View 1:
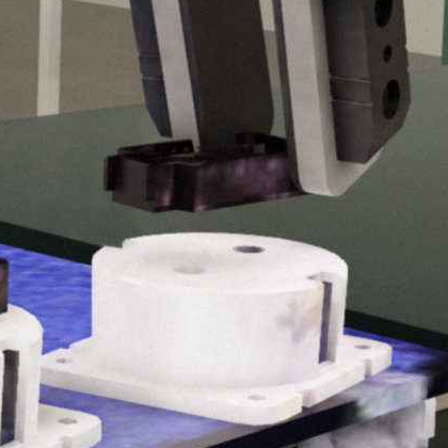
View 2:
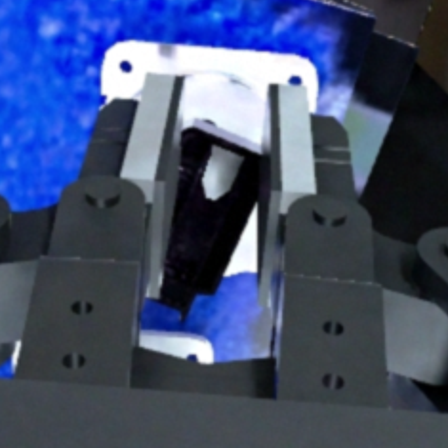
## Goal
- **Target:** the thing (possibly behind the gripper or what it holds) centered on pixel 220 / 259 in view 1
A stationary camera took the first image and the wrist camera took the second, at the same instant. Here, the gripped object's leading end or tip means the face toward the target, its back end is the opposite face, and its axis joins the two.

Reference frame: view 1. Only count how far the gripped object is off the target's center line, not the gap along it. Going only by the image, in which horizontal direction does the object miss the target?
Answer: Leftward

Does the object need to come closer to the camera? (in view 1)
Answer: No.

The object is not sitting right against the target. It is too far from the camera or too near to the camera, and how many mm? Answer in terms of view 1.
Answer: Too near to the camera, by 2.6 mm.
